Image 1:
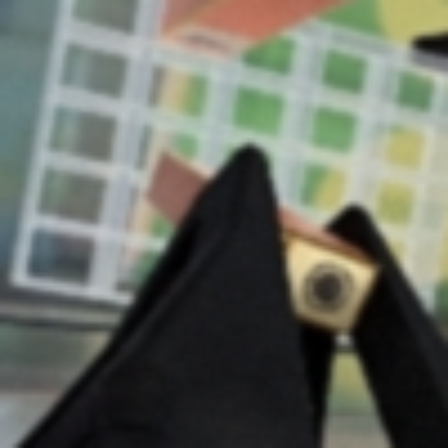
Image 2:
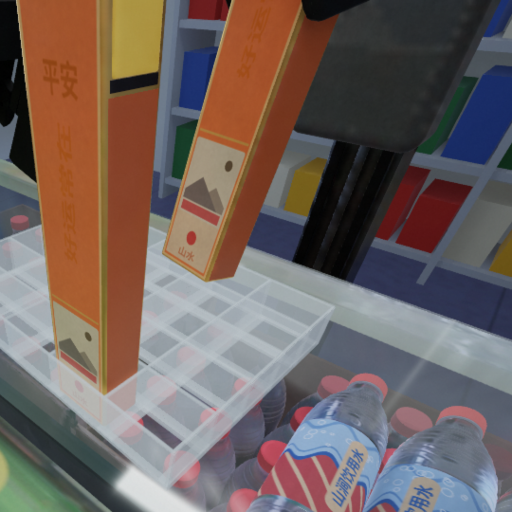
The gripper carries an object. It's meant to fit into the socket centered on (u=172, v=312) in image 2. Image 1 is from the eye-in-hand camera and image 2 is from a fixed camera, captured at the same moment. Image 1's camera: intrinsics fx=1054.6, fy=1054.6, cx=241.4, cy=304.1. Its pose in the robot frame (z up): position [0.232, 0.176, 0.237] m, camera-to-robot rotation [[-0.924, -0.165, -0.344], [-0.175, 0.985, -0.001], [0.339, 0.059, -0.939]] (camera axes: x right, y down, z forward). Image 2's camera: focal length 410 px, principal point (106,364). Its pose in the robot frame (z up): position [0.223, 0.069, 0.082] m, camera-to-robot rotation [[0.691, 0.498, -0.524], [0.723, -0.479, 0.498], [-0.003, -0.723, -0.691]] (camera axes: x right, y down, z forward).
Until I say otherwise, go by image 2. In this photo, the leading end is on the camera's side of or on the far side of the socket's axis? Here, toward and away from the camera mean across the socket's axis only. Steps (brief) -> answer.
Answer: Image 2: leading end at (196,266), socket at (172,312)
Image 1: leading end at (190,188), socket at (181,149)
Let g be the gap along the axis, d the offset away from image 2's camera, and s the offset to the right in image 2
s ≈ 4.5 mm
In image 2 it looks 12.8 mm out along the axis: 0.81 g + 0.59 d - 0.01 s = 12.8
In image 1 it looks 8.4 mm across the axis (down is positive): 0.99 d + 0.12 s = 8.4
Solving: g = 10.1 mm, d = 7.9 mm
So: far side
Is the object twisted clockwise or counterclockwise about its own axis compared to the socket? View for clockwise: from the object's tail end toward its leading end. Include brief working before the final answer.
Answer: Across its leading end, its midline runs from (174,252) to (220,281)
Matched to the socket, that would run from (171,253) to (223,280)
So it's rolled about 9° clockwise
So: clockwise
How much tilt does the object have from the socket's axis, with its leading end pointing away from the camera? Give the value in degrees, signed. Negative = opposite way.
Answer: -9
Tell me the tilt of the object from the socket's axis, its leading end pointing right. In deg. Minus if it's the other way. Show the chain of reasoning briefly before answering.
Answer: Leading end at (196,266)
50 mm back along its center line: (276,28)
If it were straight, that would be at (237,23)
The difference has a component of 42.7 px right
At about 5.49 px/mm, that's 42.7 / 5.49 = 7.8 mm
Its tail end leans asin(7.8 / 50) = 9° that way, so its leading end points left
So: -9
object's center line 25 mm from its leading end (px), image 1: (218,210)
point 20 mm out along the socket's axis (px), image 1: (210,141)
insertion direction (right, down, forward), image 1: [-0.34, -0.06, 0.94]
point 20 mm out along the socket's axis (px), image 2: (181,244)
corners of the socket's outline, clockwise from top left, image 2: (131,307), (162,289), (214,317), (184,339)
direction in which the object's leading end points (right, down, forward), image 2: [-0.18, 0.79, 0.59]
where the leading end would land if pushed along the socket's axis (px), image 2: (191,298)
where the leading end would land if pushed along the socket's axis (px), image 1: (177,191)
